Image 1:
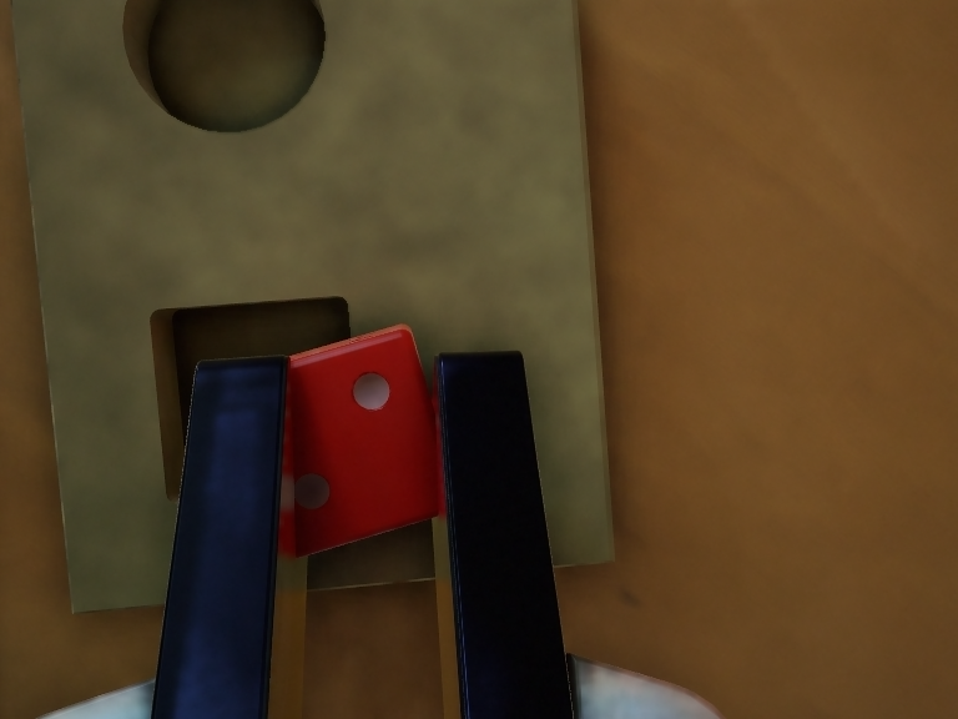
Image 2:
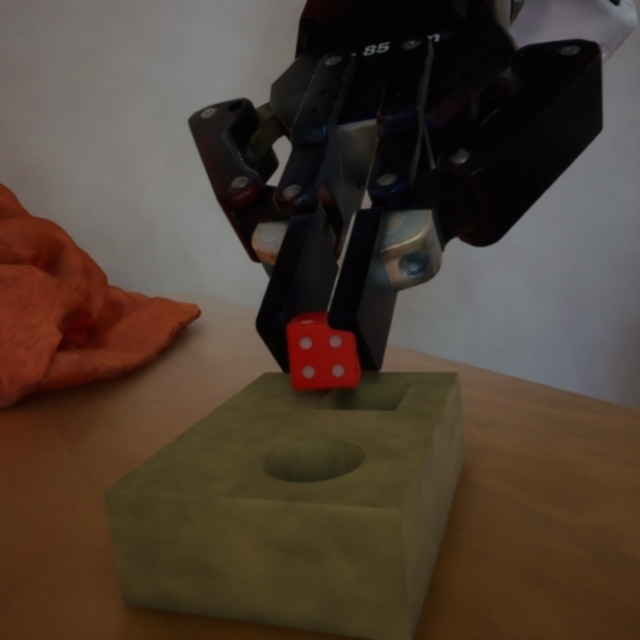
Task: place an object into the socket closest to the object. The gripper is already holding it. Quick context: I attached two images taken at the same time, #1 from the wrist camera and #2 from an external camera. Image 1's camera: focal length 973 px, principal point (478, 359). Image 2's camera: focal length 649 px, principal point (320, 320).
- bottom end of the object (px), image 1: (353, 422)
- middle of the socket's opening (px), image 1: (257, 399)
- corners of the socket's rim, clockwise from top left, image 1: (148, 309), (347, 295), (363, 487), (167, 504)
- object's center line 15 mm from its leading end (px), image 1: (343, 446)
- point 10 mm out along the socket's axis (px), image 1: (240, 410)
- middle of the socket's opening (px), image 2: (364, 396)
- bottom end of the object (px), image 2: (328, 379)
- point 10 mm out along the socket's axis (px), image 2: (360, 355)
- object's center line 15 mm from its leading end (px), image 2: (323, 319)
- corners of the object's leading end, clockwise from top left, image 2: (302, 372), (362, 369), (358, 387), (291, 391)
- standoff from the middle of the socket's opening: 3 mm
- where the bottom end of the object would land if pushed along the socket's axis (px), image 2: (329, 392)
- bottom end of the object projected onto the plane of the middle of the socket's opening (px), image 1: (355, 418)
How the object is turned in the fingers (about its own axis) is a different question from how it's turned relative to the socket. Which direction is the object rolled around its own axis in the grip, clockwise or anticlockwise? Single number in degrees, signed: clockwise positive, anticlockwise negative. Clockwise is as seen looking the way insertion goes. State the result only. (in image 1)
-15
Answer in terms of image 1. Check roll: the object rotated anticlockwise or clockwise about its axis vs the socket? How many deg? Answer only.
anticlockwise, 12 deg
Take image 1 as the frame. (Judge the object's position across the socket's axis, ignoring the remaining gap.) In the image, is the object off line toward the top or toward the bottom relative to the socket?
Toward the bottom
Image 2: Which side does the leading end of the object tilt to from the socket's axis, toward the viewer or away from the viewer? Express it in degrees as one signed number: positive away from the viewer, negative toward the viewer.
-1
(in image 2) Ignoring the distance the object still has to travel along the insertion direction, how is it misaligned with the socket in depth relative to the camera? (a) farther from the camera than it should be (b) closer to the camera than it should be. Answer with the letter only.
a
